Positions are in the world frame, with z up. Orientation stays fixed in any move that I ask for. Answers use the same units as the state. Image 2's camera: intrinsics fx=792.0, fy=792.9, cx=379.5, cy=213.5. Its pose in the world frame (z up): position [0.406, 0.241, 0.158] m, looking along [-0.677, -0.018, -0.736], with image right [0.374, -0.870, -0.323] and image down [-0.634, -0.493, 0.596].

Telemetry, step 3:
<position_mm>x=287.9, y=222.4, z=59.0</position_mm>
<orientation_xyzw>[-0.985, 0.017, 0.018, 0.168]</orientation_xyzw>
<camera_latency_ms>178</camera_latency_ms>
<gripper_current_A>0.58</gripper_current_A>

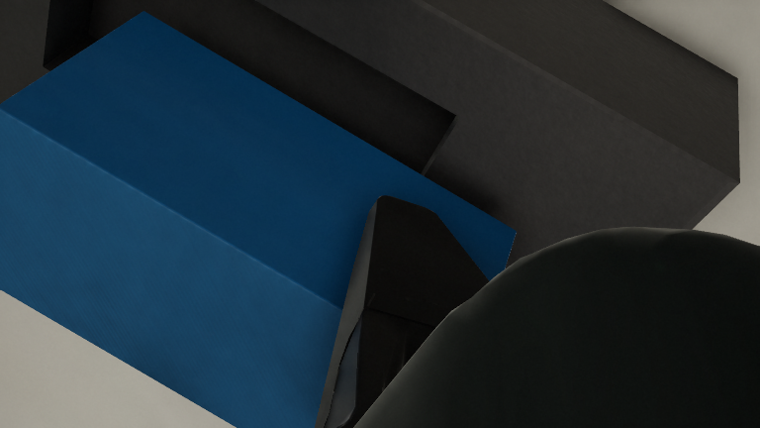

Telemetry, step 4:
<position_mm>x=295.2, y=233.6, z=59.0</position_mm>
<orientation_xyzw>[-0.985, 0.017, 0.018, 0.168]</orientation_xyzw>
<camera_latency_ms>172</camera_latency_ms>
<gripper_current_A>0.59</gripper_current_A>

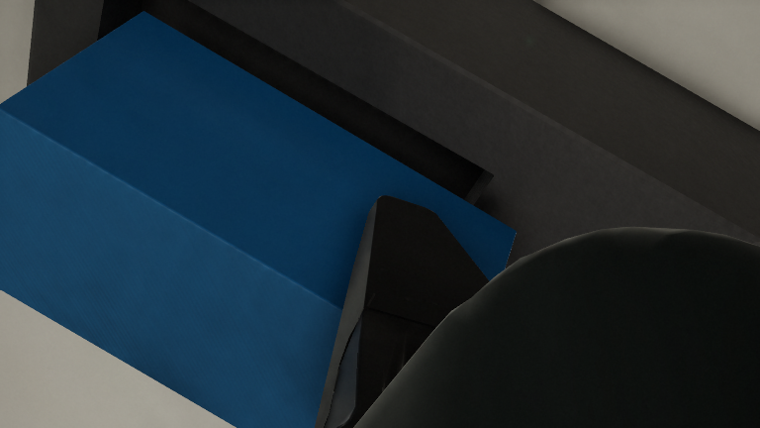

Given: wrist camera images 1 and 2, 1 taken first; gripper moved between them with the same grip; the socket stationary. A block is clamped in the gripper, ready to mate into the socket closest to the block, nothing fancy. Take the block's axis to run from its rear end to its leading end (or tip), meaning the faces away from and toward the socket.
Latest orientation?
[-0.985, 0.017, 0.018, 0.168]
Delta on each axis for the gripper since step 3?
x=7.3, y=11.2, z=0.0
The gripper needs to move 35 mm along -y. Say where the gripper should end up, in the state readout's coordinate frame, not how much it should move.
x=295.2, y=198.6, z=59.0
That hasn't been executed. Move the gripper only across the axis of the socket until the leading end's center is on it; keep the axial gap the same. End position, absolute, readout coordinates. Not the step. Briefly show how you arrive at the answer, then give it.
Now at x=295.2, y=233.6, z=59.0
Move by x=3.2, y=9.3, z=0.0
x: 295.2 + 3.2 = 298.4
y: 233.6 + 9.3 = 242.9
z: 59.0 + 0.0 = 59.0
Answer: x=298.4, y=242.9, z=59.0
